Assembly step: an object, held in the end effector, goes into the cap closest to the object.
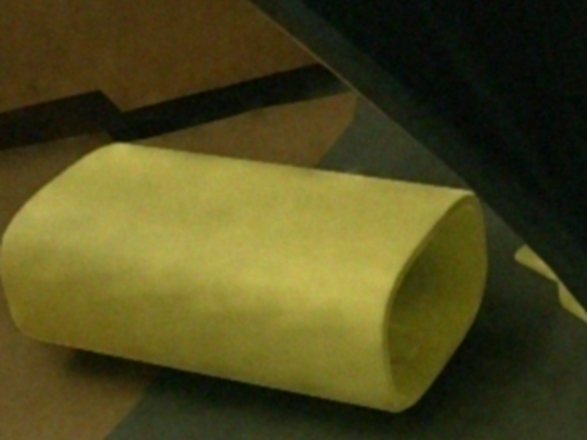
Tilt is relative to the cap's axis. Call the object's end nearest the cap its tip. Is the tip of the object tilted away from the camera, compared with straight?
Yes
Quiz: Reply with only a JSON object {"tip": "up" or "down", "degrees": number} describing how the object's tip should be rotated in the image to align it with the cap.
{"tip": "down", "degrees": 12.6}
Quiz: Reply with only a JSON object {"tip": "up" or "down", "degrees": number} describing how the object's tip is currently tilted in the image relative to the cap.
{"tip": "up", "degrees": 12.6}
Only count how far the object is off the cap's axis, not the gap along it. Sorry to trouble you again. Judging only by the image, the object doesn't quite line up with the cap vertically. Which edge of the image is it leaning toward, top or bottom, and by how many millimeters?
Top, 6.1 mm
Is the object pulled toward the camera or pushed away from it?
pulled
